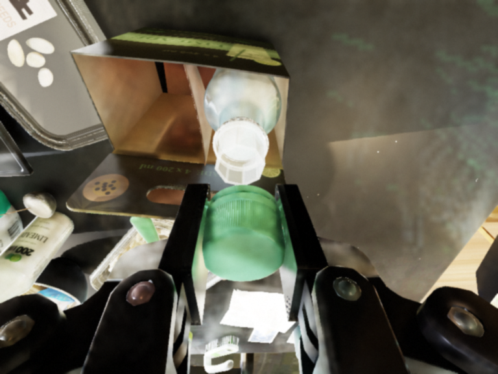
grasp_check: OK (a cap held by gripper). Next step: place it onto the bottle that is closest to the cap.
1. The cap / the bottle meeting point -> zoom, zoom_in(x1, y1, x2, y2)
zoom_in(180, 90, 360, 270)
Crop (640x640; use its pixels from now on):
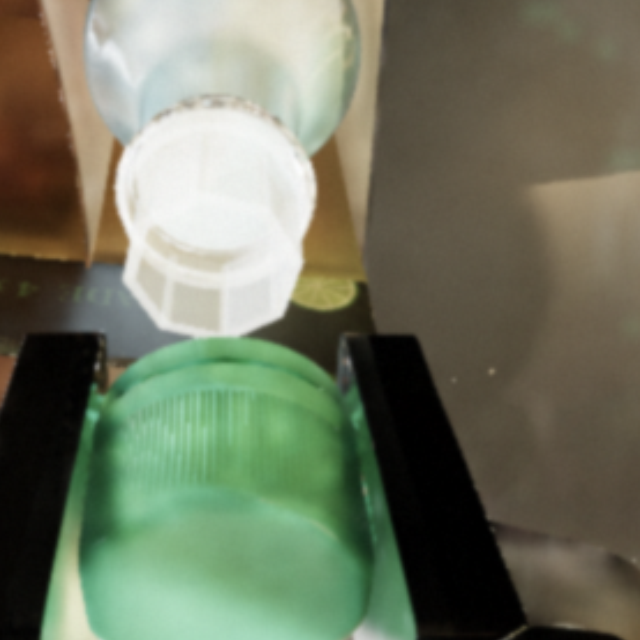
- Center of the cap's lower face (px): (223, 435)
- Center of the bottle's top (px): (212, 271)
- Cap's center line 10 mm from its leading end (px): (224, 514)
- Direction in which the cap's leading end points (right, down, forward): [-0.03, -0.62, 0.79]
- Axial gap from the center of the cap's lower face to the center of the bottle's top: 22.5 mm
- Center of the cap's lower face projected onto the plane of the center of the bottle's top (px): (226, 301)

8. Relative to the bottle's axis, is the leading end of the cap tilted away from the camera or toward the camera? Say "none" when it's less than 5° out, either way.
none

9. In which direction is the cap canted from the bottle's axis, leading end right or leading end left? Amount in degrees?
Left, 1.4°

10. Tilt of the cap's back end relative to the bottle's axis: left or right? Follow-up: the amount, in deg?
Right, 1.4°

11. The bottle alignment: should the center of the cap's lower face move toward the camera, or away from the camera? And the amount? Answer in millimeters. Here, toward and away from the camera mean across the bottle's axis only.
Toward, 4.2 mm

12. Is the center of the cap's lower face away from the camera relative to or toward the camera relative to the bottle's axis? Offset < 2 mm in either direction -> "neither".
Away
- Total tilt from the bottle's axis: 1.4°
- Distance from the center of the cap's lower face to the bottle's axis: 4.5 mm
